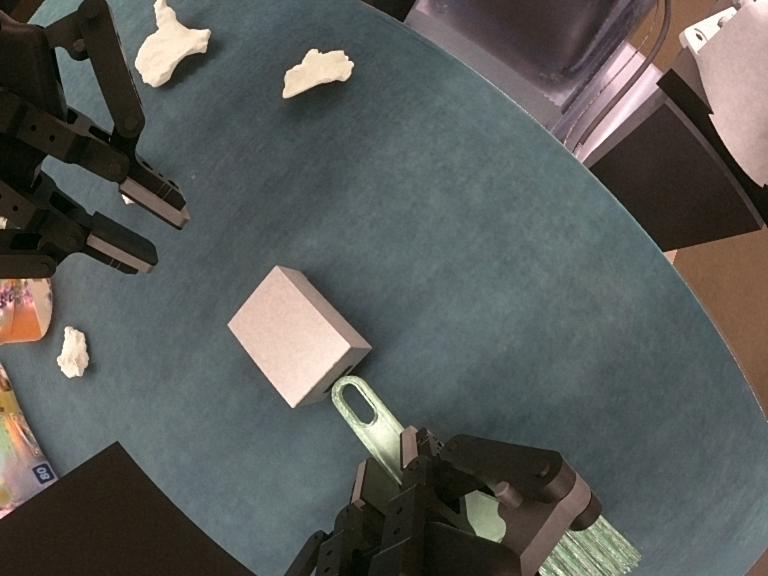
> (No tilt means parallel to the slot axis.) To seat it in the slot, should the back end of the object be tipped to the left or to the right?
right
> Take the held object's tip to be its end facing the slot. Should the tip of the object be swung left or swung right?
It should be swung left.
